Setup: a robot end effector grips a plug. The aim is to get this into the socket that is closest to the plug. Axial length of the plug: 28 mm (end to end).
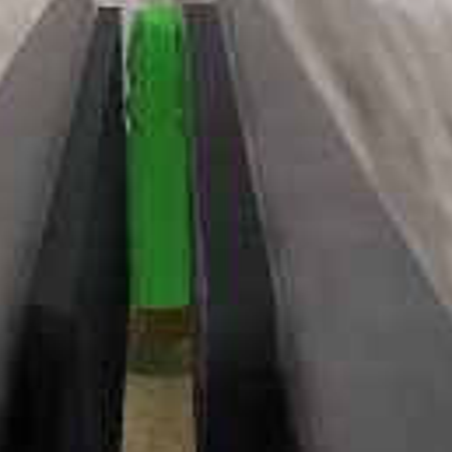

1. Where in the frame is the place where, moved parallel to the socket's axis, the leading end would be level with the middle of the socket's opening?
(164, 346)
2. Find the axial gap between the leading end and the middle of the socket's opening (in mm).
6 mm
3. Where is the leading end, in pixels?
(163, 299)
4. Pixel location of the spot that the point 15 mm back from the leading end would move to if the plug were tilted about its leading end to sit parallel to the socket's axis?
(158, 167)
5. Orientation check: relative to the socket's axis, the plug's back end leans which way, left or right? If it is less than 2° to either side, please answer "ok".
ok
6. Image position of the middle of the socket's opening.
(166, 319)
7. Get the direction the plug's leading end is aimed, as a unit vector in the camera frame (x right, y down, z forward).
[0.02, 0.99, 0.16]
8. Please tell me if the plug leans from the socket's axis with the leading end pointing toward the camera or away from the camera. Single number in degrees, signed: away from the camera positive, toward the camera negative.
-23
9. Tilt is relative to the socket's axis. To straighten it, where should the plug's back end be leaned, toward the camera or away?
It should be leaned toward the camera.
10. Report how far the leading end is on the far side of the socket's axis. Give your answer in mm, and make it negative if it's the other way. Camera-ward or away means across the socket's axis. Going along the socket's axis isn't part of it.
-4
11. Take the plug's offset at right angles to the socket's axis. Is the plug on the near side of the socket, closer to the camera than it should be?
Yes
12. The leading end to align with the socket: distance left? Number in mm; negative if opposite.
0
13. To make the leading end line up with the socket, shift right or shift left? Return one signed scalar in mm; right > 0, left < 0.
0
